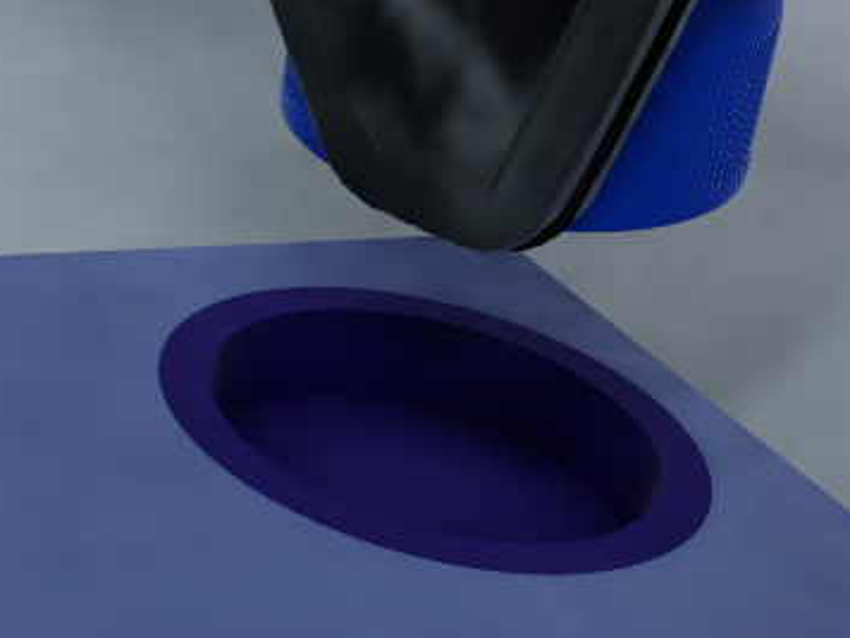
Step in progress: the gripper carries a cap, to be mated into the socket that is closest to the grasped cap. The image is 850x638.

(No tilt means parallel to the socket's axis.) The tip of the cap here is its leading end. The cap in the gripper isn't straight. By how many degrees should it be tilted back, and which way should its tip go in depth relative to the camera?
3°, tip toward the camera

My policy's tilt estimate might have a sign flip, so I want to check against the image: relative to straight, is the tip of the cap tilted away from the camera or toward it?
The tip is tilted away from the camera.

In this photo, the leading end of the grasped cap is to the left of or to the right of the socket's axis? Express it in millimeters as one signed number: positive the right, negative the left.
0

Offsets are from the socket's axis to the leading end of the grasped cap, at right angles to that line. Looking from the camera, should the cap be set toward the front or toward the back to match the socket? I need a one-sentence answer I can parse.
It should be set toward the back.

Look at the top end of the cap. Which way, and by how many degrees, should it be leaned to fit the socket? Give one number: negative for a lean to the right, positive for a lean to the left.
-5°

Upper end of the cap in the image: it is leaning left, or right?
left
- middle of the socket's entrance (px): (437, 417)
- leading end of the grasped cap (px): (512, 129)
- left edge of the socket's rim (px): (214, 355)
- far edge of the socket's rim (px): (463, 326)
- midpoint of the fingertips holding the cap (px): (421, 48)
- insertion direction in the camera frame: [-0.21, 0.81, 0.55]
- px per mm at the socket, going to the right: 14.0
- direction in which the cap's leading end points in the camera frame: [-0.11, 0.80, 0.59]

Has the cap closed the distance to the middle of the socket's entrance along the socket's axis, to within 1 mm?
no
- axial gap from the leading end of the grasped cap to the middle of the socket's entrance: 23 mm
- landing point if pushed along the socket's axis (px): (426, 432)
